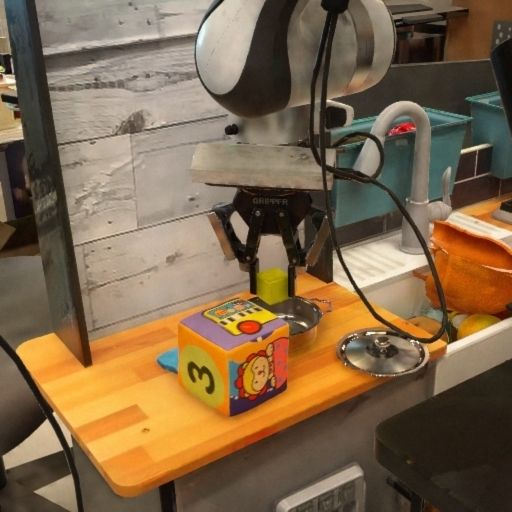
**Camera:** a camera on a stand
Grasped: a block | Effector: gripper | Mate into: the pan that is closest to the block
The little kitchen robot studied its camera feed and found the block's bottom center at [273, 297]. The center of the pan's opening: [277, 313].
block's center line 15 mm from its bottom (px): [273, 285]
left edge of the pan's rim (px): [234, 314]
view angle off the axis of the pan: 62°
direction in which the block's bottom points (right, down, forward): [0.03, 0.91, 0.42]
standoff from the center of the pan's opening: 17.0 mm
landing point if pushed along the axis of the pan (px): [273, 310]
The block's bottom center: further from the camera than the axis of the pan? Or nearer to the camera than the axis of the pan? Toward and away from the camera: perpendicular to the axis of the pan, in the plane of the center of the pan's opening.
further
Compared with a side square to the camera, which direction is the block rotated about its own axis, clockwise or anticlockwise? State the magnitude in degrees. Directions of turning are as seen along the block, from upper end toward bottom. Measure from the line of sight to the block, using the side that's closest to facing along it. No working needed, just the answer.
34° anticlockwise
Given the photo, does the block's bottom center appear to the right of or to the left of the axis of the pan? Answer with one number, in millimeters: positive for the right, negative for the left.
-3.9
